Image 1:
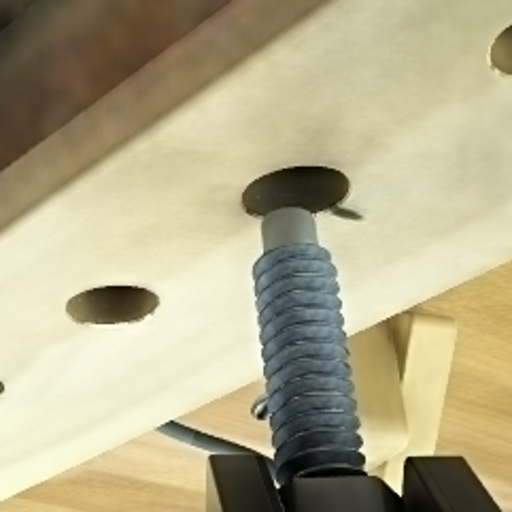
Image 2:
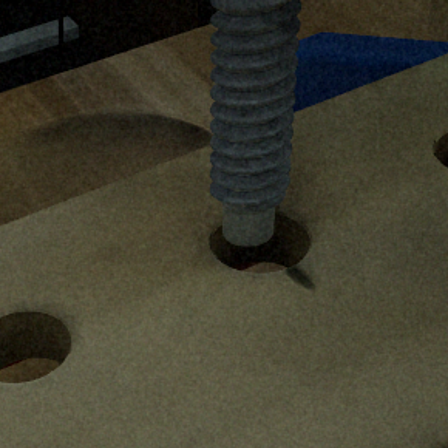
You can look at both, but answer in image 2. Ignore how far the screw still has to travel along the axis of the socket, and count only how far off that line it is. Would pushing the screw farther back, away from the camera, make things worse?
No
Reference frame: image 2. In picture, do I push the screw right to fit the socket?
Yes
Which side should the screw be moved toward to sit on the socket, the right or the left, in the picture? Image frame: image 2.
right
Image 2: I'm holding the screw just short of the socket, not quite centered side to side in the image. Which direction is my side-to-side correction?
Rightward.
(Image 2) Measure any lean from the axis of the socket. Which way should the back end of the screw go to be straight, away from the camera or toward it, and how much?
Toward the camera, 6 degrees.
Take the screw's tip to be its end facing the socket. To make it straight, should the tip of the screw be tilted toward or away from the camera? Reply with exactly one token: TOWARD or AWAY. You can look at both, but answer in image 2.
AWAY
